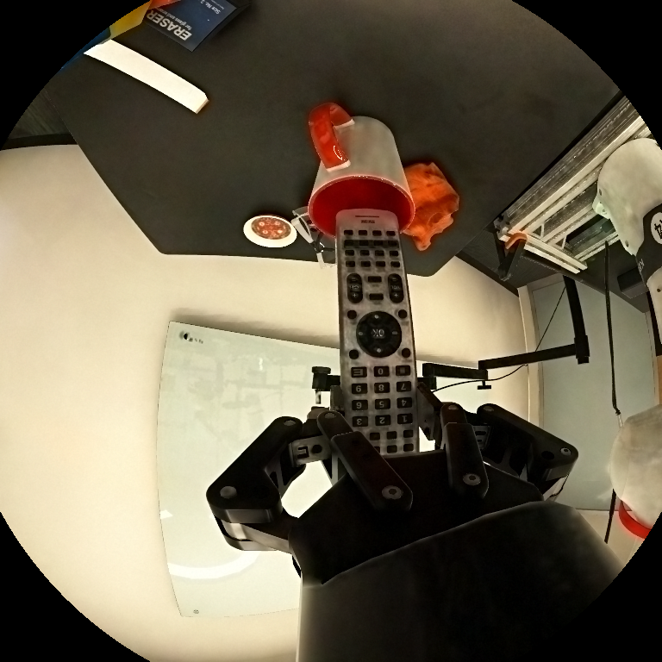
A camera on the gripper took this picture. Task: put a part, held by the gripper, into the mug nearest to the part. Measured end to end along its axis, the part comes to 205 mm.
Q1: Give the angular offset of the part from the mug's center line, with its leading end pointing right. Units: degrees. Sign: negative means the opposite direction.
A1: -4.5
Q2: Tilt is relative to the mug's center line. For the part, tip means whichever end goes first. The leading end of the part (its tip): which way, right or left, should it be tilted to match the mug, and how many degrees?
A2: Right, 4.5°
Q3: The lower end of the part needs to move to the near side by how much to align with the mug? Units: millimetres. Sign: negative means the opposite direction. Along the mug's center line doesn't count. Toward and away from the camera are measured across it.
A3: -9.1
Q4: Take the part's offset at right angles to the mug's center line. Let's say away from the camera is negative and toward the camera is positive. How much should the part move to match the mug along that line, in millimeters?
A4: -9.1 mm
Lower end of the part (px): (364, 213)
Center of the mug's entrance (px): (361, 214)
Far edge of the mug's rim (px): (361, 242)
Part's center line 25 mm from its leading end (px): (367, 238)
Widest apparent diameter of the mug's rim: 100 px
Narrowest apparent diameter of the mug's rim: 63 px
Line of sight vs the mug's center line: 50.1 degrees
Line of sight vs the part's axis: 50.0 degrees
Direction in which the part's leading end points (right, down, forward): [-0.02, -0.97, 0.25]
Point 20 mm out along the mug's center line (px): (361, 233)
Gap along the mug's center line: 5.6 mm
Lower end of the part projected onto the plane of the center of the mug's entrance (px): (364, 207)
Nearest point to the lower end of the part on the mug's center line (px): (361, 219)
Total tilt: 4.5 degrees
